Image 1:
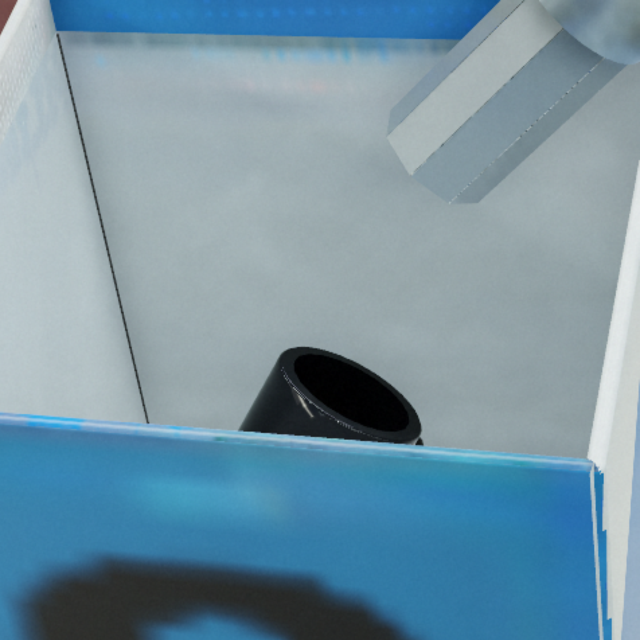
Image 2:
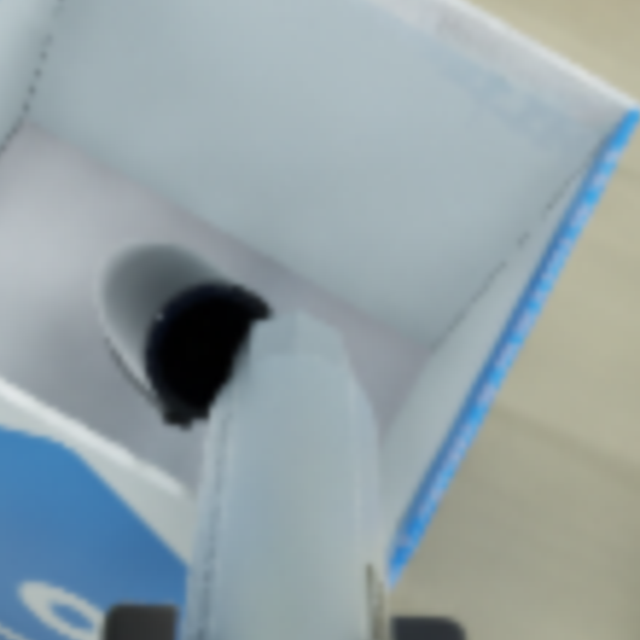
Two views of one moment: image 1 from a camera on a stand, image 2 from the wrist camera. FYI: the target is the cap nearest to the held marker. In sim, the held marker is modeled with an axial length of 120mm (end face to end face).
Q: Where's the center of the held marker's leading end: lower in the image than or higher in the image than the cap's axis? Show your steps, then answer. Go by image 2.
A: Leading end at [292, 367], cap at [214, 354]
Gap along the axis ≈ 36.0 mm
Pushed straight in, it lands at [219, 305]
Its miss has a component of 47.9 px up in the image
Scale that way ≈ 6.36 px/mm
Offset = 47.9 / 6.36 = 7.5 mm
Answer: higher
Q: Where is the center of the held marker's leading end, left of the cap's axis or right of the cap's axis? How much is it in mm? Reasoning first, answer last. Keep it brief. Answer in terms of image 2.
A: Leading end at [292, 367], cap at [214, 354]
Gap along the axis ≈ 36.0 mm
Pushed straight in, it lands at [219, 305]
Its miss has a component of 6.0 px right
Scale that way ≈ 6.36 px/mm
Offset = 6.0 / 6.36 = 0.9 mm
Answer: 0.9 mm right
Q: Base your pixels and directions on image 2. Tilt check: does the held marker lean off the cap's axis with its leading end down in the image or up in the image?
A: up
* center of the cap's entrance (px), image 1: [351, 392]
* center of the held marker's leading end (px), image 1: [434, 156]
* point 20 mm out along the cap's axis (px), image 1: [421, 272]
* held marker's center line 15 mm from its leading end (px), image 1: [511, 81]
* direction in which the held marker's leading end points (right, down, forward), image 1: [-0.57, 0.56, 0.60]
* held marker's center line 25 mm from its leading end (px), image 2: [289, 432]
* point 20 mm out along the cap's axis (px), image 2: [253, 389]
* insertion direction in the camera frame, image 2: [-0.36, -0.27, 0.89]
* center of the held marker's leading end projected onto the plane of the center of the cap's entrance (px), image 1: [306, 380]
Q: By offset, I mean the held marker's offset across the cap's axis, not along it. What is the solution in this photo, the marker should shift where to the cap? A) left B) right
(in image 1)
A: B
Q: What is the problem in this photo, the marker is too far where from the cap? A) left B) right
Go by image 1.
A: A
